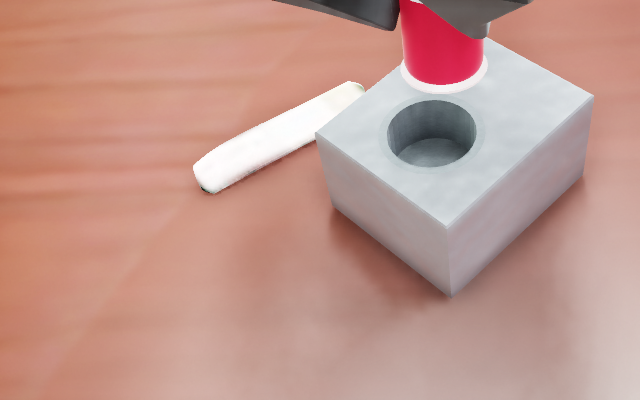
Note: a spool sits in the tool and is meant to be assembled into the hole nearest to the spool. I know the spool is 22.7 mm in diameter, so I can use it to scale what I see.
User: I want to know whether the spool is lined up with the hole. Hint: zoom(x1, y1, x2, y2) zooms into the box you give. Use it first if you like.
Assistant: zoom(290, 0, 500, 210)
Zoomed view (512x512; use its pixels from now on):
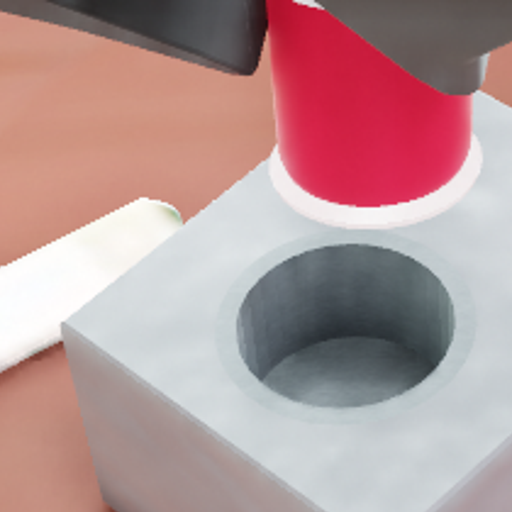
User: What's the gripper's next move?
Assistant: Swing the spool's top 9° nearer to the camera, pivoting on its lower end. Shift the spool 4.5 mm to the left and 6.0 mm nearer to the camera. Then slide it straight in.
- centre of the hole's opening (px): x=344, y=323
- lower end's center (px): x=374, y=167
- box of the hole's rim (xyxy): [235, 243, 455, 408]
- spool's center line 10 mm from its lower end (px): x=372, y=88
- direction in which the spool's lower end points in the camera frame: [0.13, 0.72, 0.69]
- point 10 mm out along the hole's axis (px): x=339, y=263
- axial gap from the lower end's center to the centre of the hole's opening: 18.3 mm
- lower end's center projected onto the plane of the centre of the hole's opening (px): x=381, y=281
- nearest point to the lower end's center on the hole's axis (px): x=335, y=210
